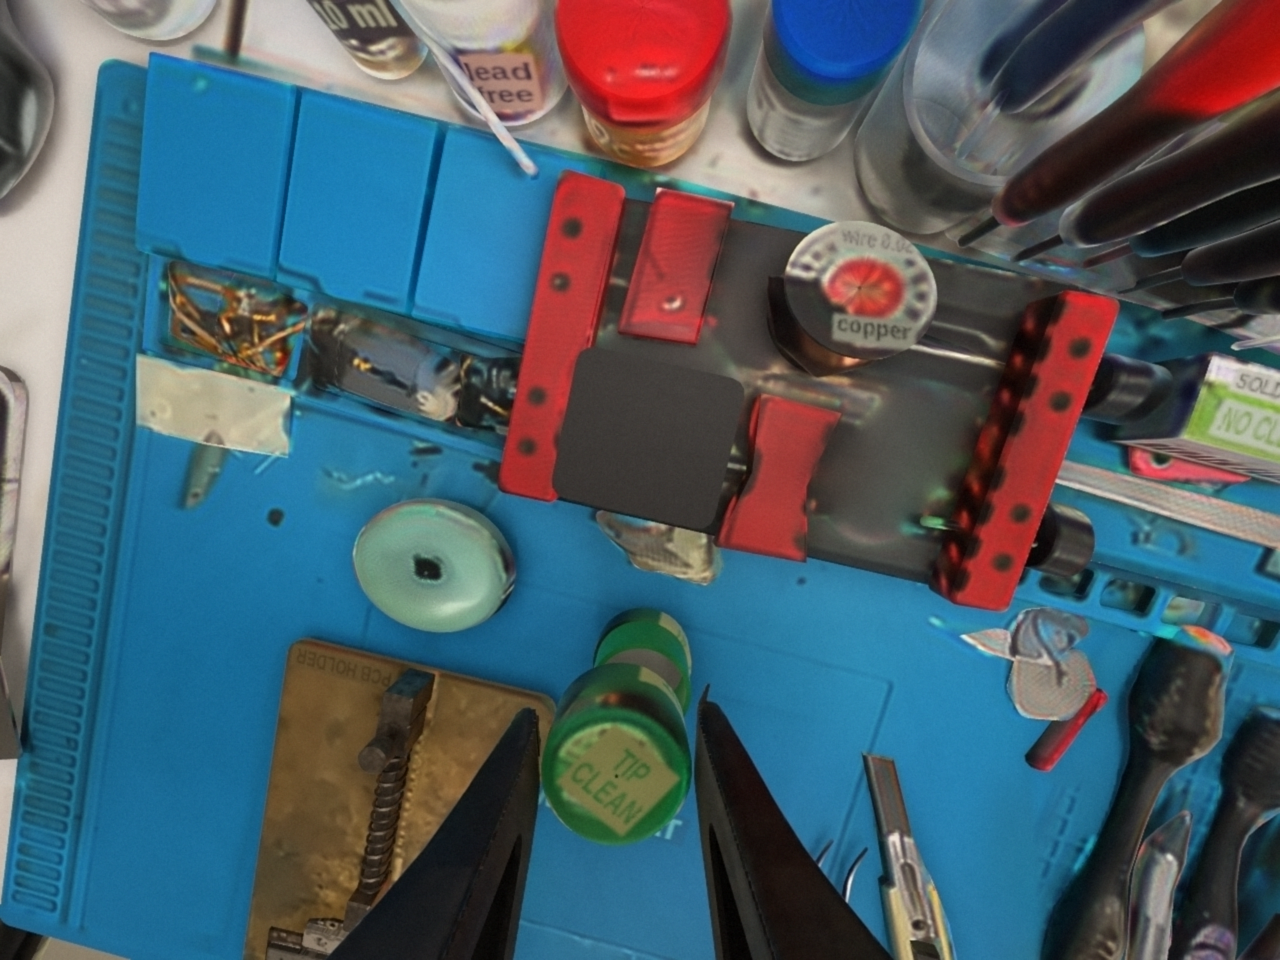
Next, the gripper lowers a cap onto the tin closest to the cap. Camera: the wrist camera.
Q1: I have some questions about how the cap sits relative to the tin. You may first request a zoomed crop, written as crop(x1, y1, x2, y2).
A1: crop(490, 550, 750, 810)
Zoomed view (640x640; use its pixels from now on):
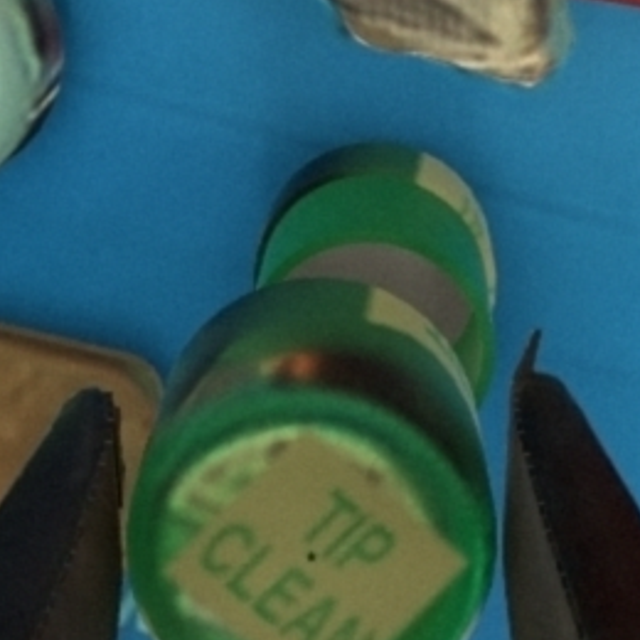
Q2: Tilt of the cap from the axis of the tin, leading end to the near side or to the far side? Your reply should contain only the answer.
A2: far side
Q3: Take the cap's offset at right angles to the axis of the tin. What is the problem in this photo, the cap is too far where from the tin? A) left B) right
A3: A
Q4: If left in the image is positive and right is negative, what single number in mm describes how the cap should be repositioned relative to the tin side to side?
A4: -4 mm
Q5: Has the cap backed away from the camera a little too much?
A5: Yes
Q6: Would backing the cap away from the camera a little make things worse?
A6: Yes
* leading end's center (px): (317, 436)
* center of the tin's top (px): (369, 350)
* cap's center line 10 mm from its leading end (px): (313, 502)
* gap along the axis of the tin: 13 mm
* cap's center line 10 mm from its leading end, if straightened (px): (307, 513)
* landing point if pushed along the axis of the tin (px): (328, 354)
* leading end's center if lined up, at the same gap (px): (363, 432)
